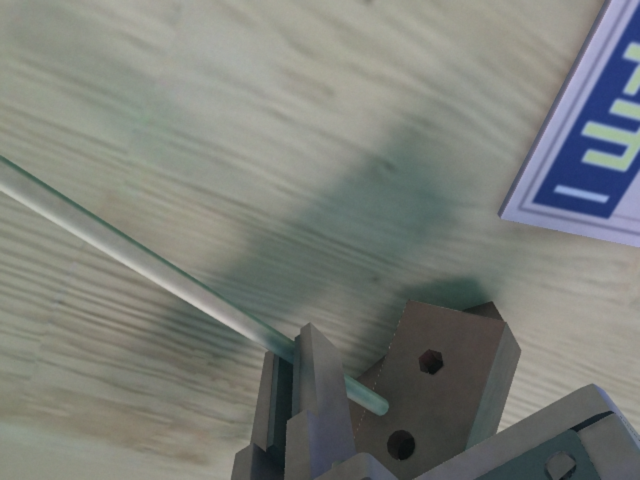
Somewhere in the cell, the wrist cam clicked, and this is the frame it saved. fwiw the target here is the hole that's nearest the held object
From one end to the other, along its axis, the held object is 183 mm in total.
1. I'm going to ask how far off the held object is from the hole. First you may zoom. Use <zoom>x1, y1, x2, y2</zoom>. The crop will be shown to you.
<zoom>330, 340, 460, 470</zoom>
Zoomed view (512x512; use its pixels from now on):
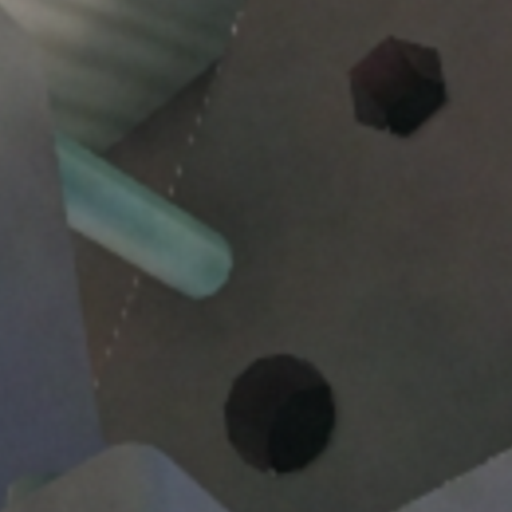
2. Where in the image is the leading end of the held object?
(206, 267)
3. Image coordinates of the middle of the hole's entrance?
(279, 413)
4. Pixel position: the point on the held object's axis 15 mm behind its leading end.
(117, 211)
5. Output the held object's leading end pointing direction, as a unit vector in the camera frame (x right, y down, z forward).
[0.60, 0.50, 0.62]
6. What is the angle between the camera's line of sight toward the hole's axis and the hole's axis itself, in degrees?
23
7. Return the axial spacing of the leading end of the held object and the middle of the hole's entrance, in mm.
12.2
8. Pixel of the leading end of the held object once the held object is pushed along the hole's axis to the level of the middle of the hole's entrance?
(252, 302)
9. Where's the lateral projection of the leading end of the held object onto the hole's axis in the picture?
(233, 381)
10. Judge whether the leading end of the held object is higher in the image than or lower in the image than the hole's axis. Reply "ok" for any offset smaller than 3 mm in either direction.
Higher
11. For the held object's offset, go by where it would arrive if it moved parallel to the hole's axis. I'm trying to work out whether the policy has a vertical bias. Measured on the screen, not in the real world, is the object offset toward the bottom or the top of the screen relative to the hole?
Top
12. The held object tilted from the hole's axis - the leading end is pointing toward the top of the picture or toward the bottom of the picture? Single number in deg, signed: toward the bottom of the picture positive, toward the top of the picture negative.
4
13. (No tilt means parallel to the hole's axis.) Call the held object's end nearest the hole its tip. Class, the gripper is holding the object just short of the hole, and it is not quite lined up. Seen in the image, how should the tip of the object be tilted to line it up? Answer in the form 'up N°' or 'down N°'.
up 4°
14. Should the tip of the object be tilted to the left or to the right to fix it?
The tip should be tilted to the left.
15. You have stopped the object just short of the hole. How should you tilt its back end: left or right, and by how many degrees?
Right, 11°
